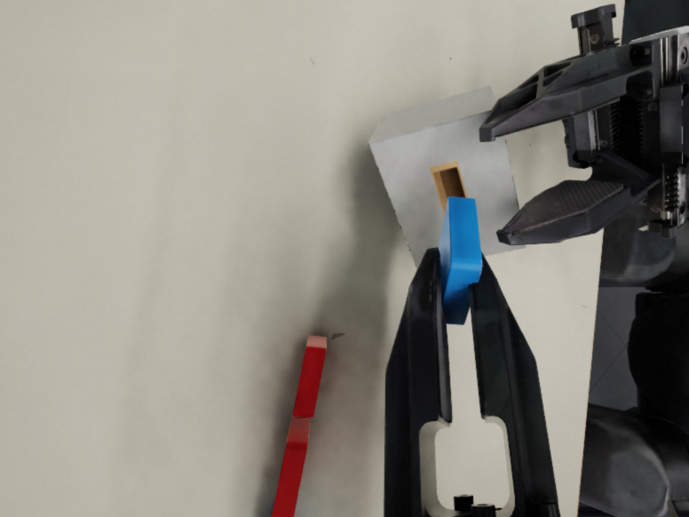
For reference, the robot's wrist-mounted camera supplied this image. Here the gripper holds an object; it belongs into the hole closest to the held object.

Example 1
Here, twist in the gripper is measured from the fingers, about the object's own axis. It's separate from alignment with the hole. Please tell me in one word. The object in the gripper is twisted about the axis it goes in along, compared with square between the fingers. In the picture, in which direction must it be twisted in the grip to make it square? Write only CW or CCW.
CCW
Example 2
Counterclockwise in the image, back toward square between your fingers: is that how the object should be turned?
Yes
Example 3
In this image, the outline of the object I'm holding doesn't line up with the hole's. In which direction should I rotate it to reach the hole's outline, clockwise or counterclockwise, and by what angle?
Counterclockwise, 23.2°.
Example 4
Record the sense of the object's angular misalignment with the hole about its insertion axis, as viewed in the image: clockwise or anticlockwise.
clockwise
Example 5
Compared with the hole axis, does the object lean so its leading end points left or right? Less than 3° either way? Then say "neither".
neither
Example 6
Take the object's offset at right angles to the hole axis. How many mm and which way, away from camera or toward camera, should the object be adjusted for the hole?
2.2 mm away from the camera.
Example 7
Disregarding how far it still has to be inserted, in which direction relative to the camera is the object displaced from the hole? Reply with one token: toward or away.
toward
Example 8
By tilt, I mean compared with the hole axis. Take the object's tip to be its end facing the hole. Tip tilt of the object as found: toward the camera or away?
As found, the tip is tilted 12.4° toward the camera.
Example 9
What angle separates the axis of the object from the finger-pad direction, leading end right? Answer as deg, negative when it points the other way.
-0.4
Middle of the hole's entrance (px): [455, 204]
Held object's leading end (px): [454, 227]
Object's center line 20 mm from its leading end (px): [456, 269]
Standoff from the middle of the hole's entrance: 22.5 mm
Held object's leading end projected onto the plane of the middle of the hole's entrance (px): [454, 199]
